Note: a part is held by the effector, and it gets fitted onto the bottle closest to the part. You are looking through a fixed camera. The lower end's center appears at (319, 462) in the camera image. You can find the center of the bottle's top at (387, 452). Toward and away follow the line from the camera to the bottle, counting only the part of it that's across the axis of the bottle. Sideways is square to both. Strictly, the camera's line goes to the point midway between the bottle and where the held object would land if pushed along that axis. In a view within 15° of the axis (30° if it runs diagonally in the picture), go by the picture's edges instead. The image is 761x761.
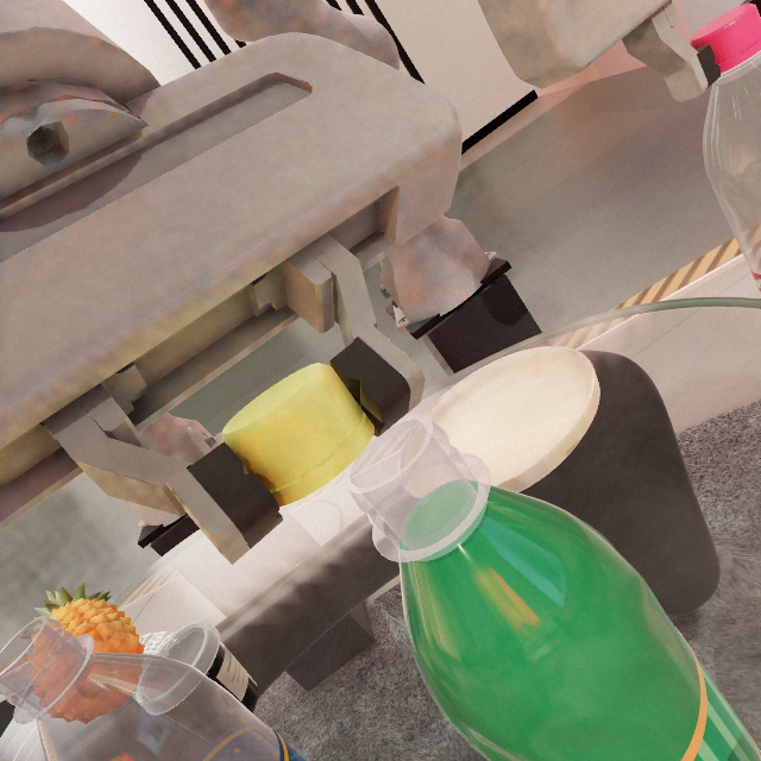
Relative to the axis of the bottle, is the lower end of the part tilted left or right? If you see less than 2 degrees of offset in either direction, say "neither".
Left
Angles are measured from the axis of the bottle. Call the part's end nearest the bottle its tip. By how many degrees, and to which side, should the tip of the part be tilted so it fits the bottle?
5° to the right
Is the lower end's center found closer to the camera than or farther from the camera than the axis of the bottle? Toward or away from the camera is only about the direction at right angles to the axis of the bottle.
Farther
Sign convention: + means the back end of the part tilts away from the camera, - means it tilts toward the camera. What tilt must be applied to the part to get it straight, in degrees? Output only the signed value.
-6
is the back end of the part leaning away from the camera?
yes
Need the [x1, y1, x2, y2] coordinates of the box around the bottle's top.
[343, 414, 433, 493]
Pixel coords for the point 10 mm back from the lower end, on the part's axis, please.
(295, 429)
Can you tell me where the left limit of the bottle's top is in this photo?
(345, 489)
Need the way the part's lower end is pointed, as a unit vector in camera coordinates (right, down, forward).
[0.54, 0.81, 0.24]
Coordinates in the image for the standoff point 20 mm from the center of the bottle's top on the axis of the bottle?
(335, 388)
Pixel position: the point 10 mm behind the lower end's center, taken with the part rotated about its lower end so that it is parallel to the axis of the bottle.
(292, 432)
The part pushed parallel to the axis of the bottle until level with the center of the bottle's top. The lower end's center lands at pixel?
(335, 480)
